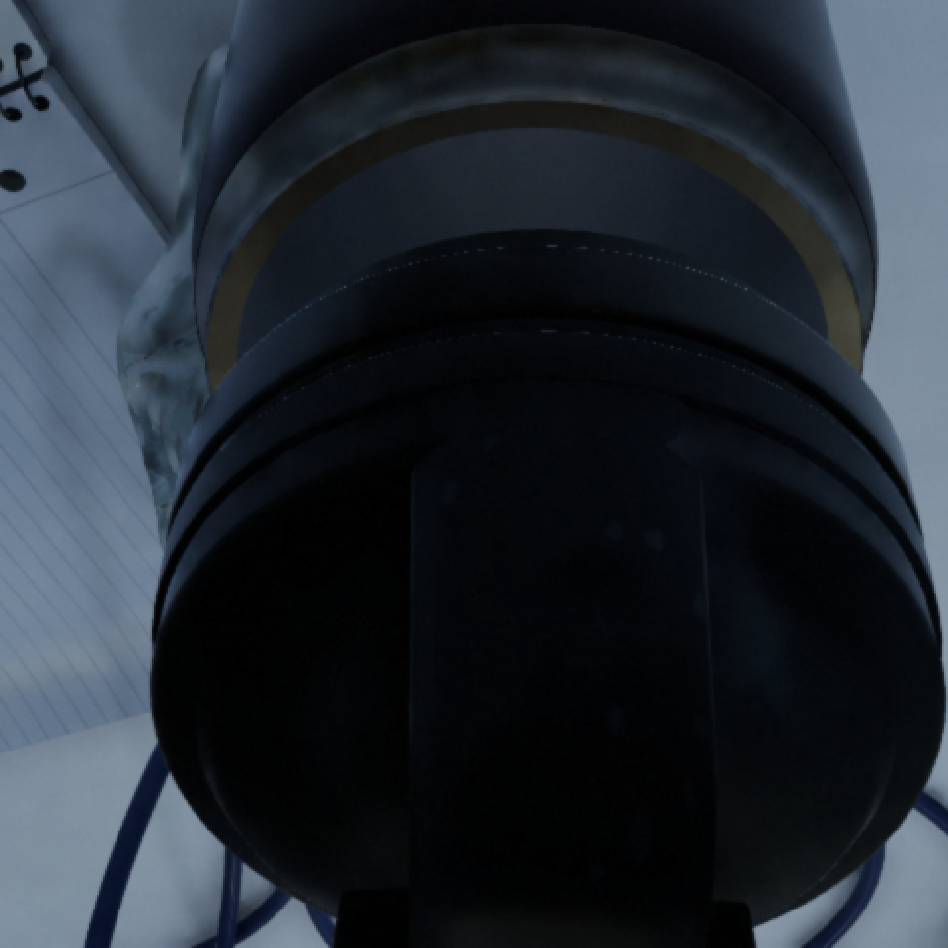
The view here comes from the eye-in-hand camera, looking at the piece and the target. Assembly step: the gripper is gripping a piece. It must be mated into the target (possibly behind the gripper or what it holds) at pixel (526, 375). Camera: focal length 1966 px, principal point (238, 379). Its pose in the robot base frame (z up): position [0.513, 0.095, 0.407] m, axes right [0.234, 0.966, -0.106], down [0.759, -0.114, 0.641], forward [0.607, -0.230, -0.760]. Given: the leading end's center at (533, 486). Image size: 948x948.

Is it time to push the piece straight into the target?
No. Move the piece 0.6 mm to the left and 2.9 mm further from the camera. Then push it straight in.

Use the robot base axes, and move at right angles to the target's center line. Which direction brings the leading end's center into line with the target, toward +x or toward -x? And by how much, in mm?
+x, 2.8 mm

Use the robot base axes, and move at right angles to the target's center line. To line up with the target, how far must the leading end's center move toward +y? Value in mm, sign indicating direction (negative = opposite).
-1.0

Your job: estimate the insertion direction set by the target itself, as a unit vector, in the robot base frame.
[0.00, 0.00, -1.00]

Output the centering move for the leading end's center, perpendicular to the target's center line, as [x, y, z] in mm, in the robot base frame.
[2.8, -1.0, 0.0]
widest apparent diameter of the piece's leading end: 639 px
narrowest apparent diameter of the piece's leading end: 466 px
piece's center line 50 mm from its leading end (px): (538, 861)
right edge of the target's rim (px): (831, 372)
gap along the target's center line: 22.5 mm
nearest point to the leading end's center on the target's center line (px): (528, 505)
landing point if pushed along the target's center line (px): (531, 357)
